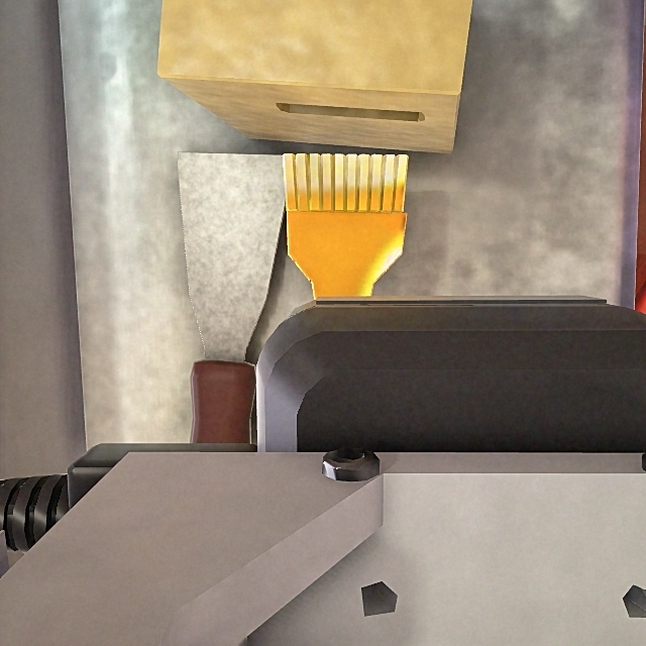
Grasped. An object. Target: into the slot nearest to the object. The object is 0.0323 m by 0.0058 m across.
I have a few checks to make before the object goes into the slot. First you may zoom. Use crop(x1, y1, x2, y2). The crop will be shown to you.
crop(220, 10, 510, 300)
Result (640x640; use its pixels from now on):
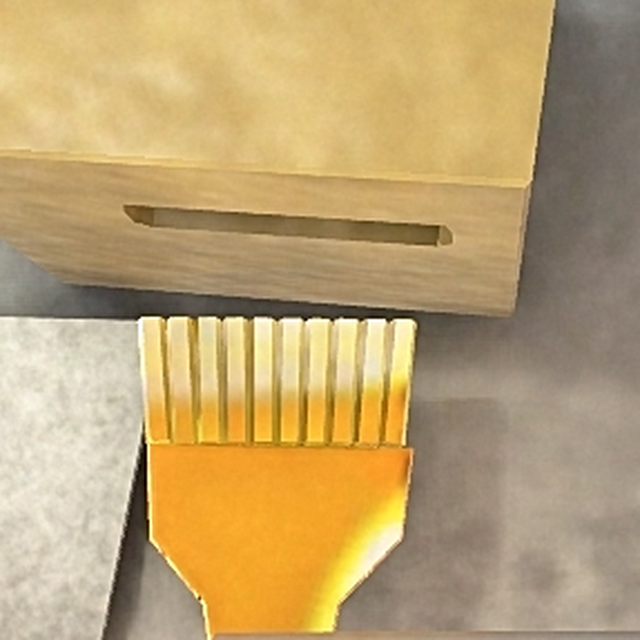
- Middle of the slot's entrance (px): (286, 226)
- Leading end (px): (276, 322)
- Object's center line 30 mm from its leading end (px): (273, 580)
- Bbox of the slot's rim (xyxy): [123, 205, 453, 245]
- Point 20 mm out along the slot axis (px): (266, 411)
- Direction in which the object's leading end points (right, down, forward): [0.01, -1.00, -0.07]
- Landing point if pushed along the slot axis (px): (285, 245)
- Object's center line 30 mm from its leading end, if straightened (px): (248, 578)

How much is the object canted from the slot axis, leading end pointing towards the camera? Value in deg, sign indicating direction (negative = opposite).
-2

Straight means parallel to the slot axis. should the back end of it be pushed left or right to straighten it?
left

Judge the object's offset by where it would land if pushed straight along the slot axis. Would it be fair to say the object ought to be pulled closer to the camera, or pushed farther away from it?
pulled

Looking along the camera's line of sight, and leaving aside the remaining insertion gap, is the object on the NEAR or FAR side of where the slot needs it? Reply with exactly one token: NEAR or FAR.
FAR

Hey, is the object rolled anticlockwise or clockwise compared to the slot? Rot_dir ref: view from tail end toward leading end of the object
Clockwise
